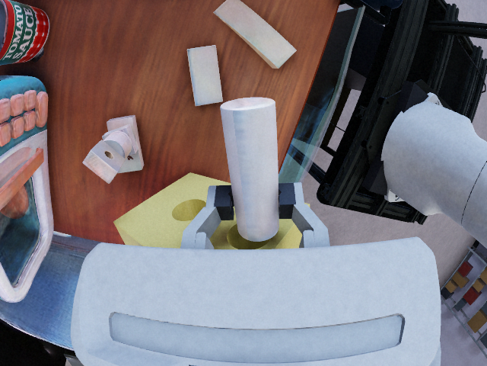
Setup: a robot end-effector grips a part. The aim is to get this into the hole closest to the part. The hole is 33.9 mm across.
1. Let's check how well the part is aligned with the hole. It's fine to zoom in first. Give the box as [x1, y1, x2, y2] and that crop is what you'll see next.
[150, 60, 390, 300]
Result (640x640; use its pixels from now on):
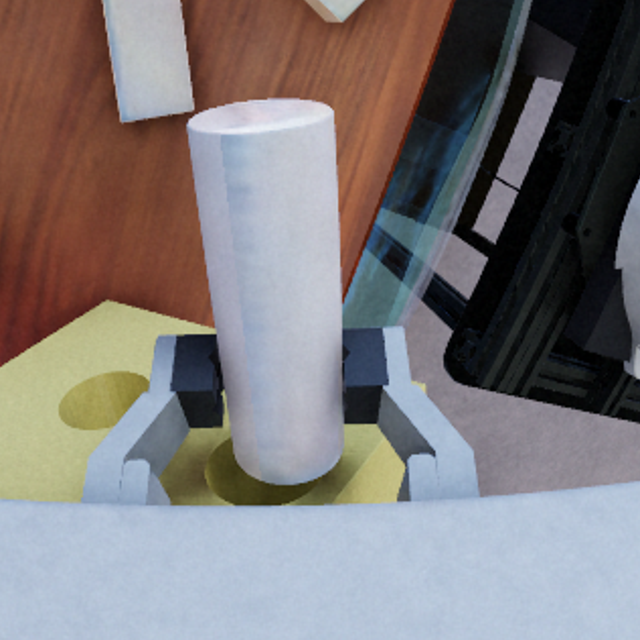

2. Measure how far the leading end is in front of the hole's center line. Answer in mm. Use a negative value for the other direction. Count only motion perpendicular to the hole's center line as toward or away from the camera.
+1

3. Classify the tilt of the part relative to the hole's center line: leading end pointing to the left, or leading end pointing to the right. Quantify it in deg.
2° left

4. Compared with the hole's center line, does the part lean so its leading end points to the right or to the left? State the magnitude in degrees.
2° left

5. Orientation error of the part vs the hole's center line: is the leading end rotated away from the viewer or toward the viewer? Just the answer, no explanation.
Away

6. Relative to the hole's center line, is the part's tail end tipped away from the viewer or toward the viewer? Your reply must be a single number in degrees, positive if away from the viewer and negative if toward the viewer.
-2
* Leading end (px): (288,446)
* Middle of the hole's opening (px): (265,464)
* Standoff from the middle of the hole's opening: 6 mm
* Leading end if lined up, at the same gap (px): (262,447)
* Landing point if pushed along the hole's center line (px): (290,463)
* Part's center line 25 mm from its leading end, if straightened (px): (279,369)
